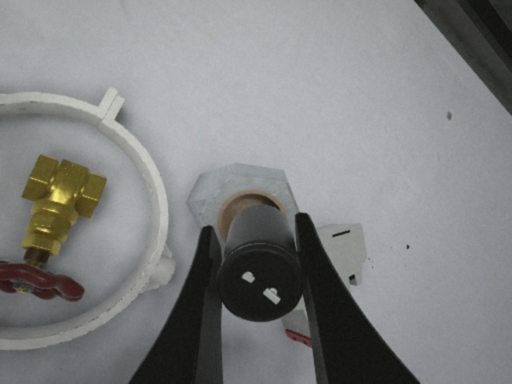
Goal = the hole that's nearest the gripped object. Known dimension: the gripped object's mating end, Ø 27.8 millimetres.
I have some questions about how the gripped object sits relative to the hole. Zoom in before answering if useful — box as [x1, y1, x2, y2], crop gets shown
[170, 130, 380, 340]
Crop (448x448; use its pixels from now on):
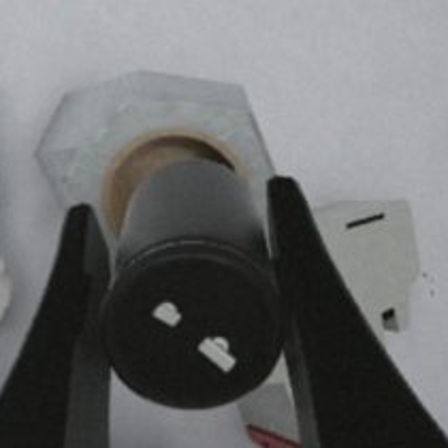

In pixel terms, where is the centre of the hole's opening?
(175, 198)

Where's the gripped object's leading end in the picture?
(193, 219)

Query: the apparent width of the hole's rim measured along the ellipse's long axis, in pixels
133 px

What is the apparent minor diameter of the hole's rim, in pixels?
122 px

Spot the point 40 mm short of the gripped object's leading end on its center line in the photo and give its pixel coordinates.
(192, 320)

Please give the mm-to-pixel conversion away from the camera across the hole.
4.0

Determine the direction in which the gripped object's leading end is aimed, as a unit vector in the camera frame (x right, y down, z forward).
[0.02, -0.29, 0.96]

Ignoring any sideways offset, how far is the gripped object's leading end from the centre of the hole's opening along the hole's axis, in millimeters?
18.7 mm

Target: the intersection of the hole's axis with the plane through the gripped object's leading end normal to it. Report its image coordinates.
(173, 233)

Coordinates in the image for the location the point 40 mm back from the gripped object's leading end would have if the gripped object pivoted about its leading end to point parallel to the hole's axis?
(192, 323)

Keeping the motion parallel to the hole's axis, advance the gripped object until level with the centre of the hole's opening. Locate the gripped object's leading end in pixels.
(193, 186)

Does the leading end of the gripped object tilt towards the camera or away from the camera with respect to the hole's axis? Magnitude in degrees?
Away, 1°

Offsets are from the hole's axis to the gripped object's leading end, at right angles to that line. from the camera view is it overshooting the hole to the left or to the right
to the right

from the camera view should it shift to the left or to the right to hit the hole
to the left

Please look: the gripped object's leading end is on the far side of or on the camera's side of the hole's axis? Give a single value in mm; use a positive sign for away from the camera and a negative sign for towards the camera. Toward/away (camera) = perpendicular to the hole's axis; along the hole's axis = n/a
-3.2

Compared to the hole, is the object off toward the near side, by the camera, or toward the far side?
Toward the near side, 3.2 mm.
